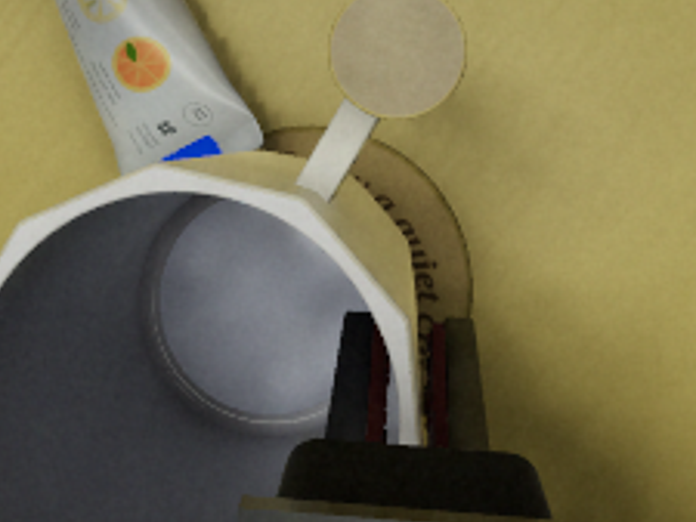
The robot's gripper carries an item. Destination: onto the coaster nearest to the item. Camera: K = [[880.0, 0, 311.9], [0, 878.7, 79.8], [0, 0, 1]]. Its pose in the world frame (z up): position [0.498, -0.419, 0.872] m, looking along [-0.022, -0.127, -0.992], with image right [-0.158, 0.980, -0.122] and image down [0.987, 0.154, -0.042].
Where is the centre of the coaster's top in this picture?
(310, 285)
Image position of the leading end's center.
(271, 297)
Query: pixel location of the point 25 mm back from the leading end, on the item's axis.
(256, 316)
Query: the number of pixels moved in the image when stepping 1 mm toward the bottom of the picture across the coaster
3.2
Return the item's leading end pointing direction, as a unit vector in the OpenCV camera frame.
[0.11, 0.06, 0.99]
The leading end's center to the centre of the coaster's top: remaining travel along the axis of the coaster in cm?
Hard to tell when looking along the axis: about 0.40 to 3.40 cm. A side view would settle it.
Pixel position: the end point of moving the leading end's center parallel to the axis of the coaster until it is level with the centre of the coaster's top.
(284, 281)
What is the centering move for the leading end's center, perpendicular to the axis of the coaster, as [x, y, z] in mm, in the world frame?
[-0.5, 8.4, 0.0]
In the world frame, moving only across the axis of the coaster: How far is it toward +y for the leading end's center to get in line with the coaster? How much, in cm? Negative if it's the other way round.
0.84
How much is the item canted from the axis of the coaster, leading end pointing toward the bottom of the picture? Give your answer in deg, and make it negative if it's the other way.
1
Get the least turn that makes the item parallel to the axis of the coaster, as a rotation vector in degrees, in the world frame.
[1, 1, 0]
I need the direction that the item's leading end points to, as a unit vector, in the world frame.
[0.02, -0.01, -1.00]
